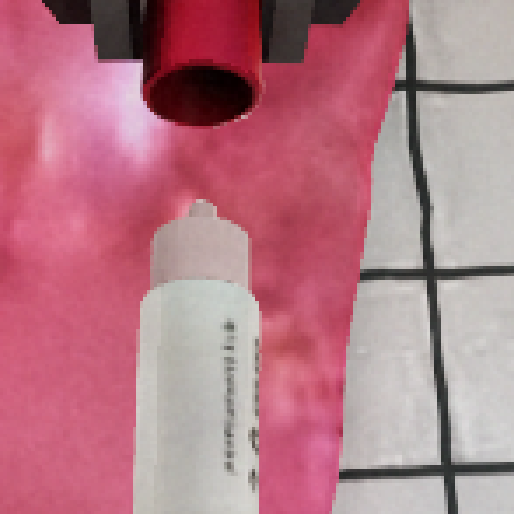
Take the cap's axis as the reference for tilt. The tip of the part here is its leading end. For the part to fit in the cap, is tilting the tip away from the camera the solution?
No
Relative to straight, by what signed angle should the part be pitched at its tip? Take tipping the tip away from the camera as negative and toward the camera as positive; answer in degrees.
+4.4°
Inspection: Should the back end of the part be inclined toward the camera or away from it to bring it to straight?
The back end should be inclined 4.4° away from the camera.
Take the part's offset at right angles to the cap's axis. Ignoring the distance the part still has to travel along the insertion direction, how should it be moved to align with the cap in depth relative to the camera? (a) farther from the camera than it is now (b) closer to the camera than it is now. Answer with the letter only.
a
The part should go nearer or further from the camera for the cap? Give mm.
Further, 1.7 mm.
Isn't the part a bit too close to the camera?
Yes
